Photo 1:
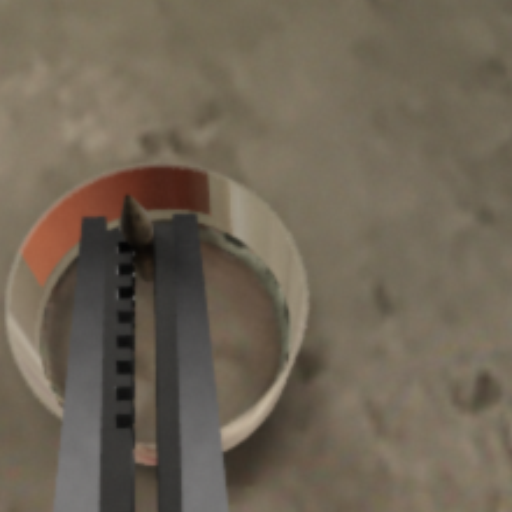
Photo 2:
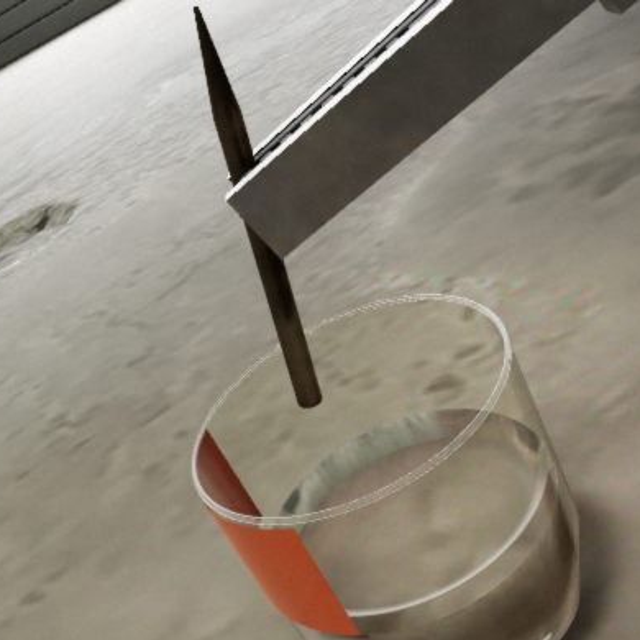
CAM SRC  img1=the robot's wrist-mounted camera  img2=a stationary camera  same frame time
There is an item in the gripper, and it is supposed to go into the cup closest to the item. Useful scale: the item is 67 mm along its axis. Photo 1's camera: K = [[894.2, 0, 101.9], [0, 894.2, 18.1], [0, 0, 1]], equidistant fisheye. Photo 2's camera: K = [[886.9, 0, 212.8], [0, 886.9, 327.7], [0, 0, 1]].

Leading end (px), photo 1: (150, 271)
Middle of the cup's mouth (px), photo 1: (154, 297)
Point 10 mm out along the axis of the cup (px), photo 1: (150, 281)
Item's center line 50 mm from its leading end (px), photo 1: (136, 223)
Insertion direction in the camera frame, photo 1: [0.13, 0.58, 0.81]
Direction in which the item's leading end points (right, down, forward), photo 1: [0.09, 0.41, 0.91]
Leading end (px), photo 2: (310, 402)
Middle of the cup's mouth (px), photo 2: (339, 395)
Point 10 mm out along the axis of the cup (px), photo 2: (314, 349)
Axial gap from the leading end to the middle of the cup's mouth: 1.4 mm
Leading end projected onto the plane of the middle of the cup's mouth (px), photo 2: (314, 408)
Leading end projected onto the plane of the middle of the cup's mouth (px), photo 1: (150, 273)
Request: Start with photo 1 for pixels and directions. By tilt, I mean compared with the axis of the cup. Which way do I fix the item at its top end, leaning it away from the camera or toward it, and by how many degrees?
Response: Away from the camera, 11.8°
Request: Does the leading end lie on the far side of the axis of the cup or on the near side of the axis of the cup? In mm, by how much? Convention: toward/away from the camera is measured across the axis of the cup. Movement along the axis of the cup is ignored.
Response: Far side, 4.9 mm
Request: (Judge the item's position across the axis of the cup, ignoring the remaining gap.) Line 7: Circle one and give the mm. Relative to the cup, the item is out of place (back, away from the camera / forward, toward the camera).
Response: Back, away from the camera, 4.9 mm
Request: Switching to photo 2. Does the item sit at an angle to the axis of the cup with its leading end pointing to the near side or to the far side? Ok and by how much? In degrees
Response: Near side, 0.4°
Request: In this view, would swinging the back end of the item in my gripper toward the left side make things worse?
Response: No
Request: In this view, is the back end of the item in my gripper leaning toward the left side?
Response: No
